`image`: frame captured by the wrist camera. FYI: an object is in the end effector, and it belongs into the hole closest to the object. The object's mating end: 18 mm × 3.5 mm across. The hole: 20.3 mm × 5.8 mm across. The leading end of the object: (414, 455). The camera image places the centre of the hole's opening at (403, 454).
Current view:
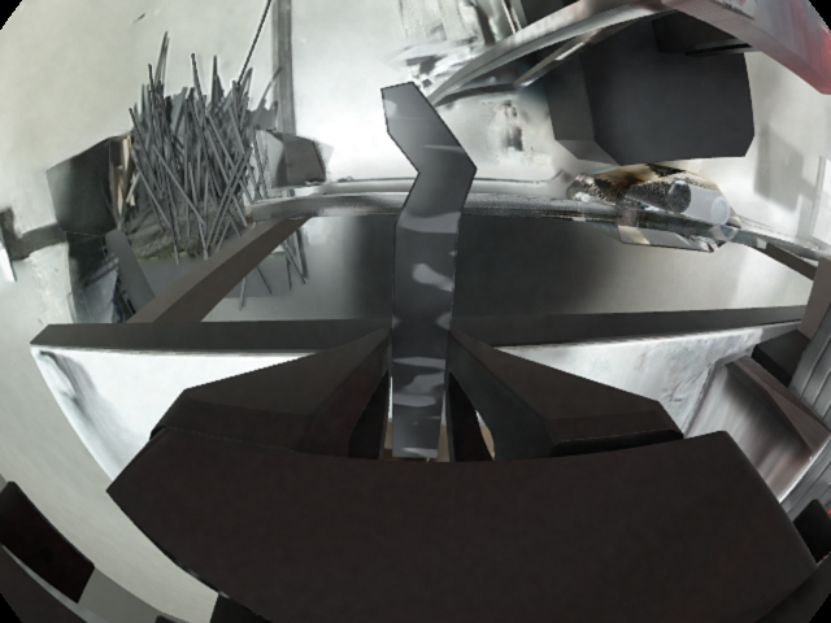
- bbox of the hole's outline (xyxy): [378, 447, 429, 461]
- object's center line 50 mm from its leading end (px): (419, 352)
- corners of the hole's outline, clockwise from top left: (379, 447), (428, 450), (429, 461), (378, 458)
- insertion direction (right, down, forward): [-0.11, 0.89, 0.45]
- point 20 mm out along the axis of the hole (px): (409, 420)
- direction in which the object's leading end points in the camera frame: [-0.03, 0.89, 0.45]
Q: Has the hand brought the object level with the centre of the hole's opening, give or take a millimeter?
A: yes
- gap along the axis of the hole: 0.7 mm
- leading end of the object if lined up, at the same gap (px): (404, 453)
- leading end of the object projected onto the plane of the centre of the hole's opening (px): (414, 456)
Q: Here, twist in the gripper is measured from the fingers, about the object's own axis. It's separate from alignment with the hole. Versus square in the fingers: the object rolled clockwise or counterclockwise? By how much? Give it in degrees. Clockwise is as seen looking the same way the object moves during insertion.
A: clockwise, 1°
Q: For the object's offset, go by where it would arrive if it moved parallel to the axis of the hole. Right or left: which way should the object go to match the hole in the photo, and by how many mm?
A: Left, 4.2 mm
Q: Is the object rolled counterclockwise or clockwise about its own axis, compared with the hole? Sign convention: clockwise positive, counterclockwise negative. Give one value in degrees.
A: +3
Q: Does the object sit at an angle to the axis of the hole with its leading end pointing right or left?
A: right
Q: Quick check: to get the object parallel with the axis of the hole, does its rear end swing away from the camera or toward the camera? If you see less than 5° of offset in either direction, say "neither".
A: neither
